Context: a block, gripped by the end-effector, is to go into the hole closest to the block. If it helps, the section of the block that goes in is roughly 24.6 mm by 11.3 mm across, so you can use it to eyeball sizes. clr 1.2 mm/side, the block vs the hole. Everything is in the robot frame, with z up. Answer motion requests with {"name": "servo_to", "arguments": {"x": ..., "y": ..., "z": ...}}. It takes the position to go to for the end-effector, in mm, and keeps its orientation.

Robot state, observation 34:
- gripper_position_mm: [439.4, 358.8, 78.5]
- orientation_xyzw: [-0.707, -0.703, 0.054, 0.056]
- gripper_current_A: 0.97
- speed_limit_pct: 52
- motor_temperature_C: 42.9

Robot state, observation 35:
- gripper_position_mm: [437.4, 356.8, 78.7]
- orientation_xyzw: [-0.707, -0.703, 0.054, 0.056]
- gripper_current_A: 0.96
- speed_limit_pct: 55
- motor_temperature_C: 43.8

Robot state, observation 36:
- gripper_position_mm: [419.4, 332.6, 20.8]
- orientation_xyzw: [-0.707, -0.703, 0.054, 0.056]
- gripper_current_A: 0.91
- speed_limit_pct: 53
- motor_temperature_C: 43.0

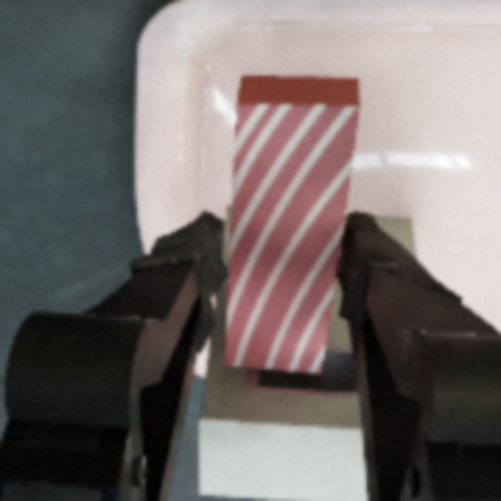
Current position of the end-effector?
[419.4, 332.6, 20.8]
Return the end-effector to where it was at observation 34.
{"name": "servo_to", "arguments": {"x": 439.4, "y": 358.8, "z": 78.5}}
